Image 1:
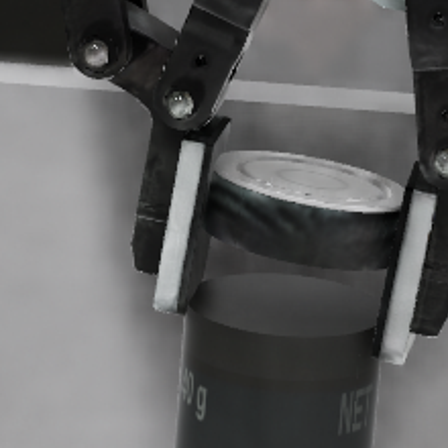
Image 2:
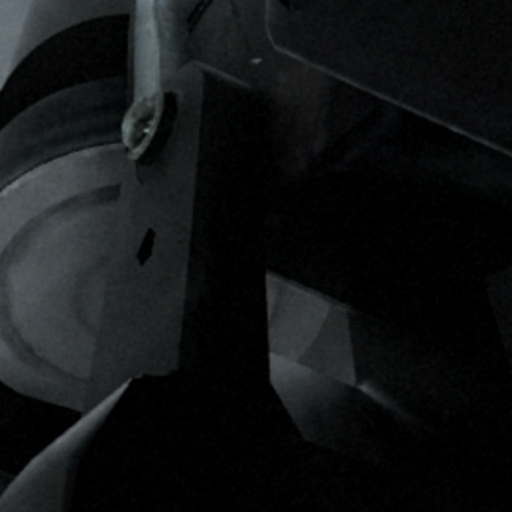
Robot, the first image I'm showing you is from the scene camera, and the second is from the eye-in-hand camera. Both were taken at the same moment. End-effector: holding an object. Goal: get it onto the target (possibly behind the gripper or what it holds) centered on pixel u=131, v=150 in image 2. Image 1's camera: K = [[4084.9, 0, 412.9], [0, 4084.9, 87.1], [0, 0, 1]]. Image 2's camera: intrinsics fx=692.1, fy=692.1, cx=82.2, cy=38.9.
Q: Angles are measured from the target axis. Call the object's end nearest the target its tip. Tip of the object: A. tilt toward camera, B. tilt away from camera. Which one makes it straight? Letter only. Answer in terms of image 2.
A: B

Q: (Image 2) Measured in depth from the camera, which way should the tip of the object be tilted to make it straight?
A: Away from the camera

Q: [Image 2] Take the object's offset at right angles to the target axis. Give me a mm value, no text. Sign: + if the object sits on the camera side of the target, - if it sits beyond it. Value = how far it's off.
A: -2
